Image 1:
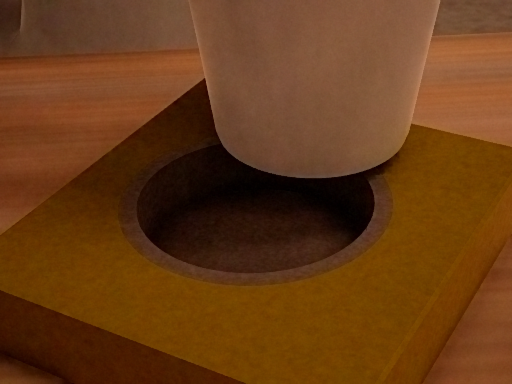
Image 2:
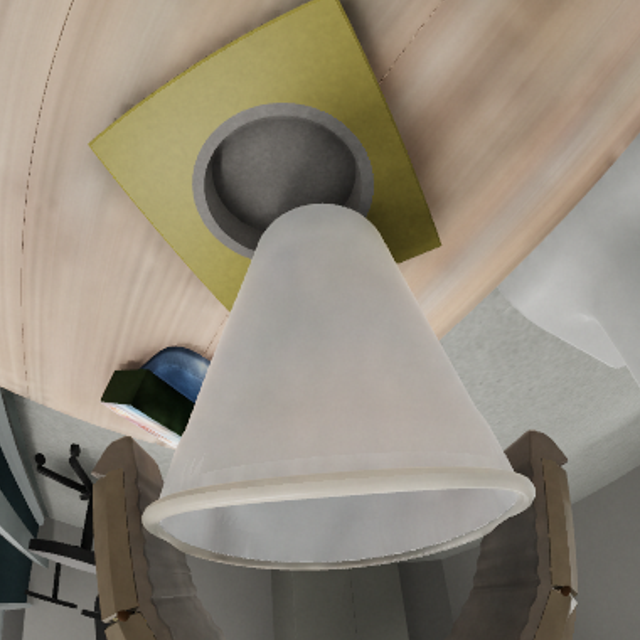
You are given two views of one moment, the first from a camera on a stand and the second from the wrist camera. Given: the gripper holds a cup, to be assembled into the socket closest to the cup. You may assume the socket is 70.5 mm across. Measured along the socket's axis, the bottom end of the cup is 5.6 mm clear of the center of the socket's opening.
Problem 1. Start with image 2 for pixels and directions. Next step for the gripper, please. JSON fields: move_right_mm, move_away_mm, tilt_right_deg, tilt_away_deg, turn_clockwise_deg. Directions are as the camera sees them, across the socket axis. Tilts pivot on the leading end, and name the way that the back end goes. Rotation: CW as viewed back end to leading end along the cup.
{"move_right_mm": -16.6, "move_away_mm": -33.3, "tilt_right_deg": 1, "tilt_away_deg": 0, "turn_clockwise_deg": 0}
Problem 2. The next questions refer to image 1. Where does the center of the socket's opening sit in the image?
[255, 199]
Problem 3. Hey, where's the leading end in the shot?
[312, 127]
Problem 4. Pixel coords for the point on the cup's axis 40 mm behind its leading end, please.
[313, 10]
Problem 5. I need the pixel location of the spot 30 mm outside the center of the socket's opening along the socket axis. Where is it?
[251, 110]
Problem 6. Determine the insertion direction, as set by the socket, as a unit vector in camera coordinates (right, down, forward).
[0.03, 0.84, 0.55]
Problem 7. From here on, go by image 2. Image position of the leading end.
[320, 258]
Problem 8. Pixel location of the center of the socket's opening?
[282, 192]
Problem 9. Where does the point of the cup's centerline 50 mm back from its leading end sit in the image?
[326, 337]
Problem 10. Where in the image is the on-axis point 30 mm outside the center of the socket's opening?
[280, 228]
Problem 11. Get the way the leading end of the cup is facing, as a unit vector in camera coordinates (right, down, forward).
[-0.08, -0.67, 0.74]
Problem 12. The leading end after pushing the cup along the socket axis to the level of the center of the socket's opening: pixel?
[320, 251]
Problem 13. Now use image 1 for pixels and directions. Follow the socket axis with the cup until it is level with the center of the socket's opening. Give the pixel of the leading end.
[312, 142]
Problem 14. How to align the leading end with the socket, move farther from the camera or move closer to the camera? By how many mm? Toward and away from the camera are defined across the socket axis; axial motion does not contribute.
Closer, 32.6 mm
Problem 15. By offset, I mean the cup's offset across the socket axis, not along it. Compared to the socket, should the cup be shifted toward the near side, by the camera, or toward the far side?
Toward the near side, 32.6 mm.
